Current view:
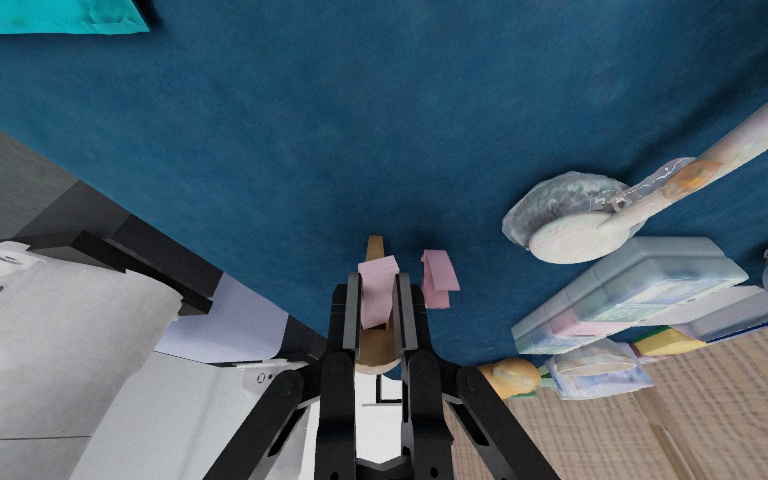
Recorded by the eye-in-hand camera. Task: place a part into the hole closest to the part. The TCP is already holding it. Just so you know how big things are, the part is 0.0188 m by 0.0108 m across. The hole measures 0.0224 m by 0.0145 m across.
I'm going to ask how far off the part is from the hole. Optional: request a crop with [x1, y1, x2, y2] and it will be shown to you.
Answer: [310, 270, 410, 370]
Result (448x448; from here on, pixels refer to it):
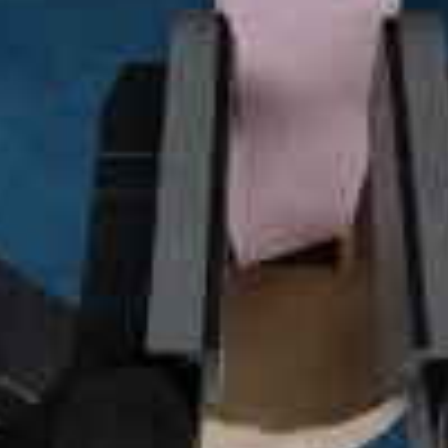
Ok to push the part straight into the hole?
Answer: Not yet. Roll the part 19° clockwise, as seen from its back end. Then slide it straight in.
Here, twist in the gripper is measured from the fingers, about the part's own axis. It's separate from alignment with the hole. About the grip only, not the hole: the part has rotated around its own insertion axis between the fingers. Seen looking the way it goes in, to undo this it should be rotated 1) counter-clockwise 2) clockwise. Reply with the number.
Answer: 2
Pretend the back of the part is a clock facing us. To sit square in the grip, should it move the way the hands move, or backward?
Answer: It should move the way the hands move, 17°.
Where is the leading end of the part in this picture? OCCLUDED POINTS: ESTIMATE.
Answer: (285, 218)
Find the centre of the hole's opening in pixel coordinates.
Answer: (285, 221)
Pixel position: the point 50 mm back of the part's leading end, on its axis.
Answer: (299, 89)
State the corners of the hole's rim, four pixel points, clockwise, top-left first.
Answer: (220, 177), (351, 180), (352, 267), (214, 264)
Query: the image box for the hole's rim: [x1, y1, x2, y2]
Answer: [214, 177, 352, 267]
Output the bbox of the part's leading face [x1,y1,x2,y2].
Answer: [222, 171, 349, 267]
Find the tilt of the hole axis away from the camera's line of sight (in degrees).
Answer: 19°
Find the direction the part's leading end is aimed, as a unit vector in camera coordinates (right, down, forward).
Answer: [-0.07, 0.59, 0.80]
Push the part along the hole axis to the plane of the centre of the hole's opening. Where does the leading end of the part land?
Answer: (285, 219)
